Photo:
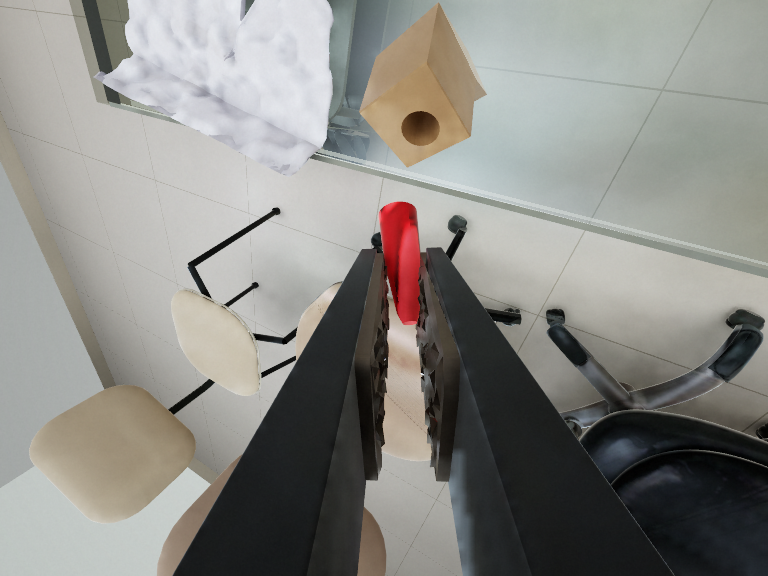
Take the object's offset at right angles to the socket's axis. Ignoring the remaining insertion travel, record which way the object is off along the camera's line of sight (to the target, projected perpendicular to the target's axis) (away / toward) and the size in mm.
Away, 1.9 mm
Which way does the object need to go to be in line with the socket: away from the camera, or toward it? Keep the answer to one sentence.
It needs to go toward the camera.
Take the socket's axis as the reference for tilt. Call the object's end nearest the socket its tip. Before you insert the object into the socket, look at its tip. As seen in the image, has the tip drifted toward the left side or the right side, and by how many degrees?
The left side, 14 degrees
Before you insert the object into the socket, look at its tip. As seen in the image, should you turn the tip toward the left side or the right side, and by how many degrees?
The right side, 14 degrees
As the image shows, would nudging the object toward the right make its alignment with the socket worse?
No
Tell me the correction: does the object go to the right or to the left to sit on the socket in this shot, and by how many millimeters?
To the right, 1.9 millimeters
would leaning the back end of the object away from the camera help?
yes
